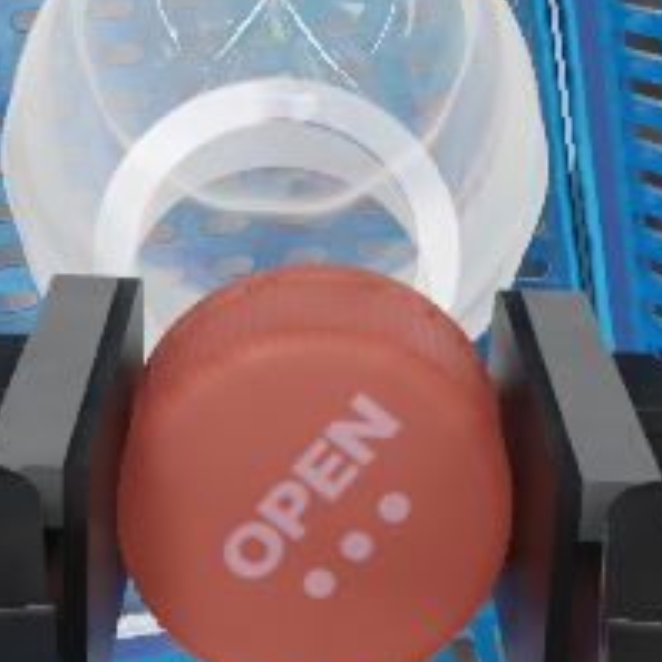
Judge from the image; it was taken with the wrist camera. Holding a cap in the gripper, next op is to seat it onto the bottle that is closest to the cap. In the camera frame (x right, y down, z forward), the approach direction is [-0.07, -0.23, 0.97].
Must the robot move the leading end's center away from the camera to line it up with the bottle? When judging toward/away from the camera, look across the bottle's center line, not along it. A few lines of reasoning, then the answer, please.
Leading end at (314, 440), bottle at (278, 260)
Gap along the axis ≈ 22.3 mm
Pushed straight on, it lands at (310, 342)
Its miss has a component of 82.9 px away from the camera
Scale that way ≈ 10.85 px/mm
Offset = 82.9 / 10.85 = 7.6 mm
=> No
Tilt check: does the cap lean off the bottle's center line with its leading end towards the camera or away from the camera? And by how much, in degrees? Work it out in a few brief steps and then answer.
If it were straight, the cap would be seen about 23° from end-on
It's seen about 22° from end-on
Its rear end leans 23 - 22 = 1° towards the camera, so its leading end points away from the camera
=> Away, 1 degree
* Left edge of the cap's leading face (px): (126, 447)
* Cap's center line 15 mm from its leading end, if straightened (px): (319, 524)
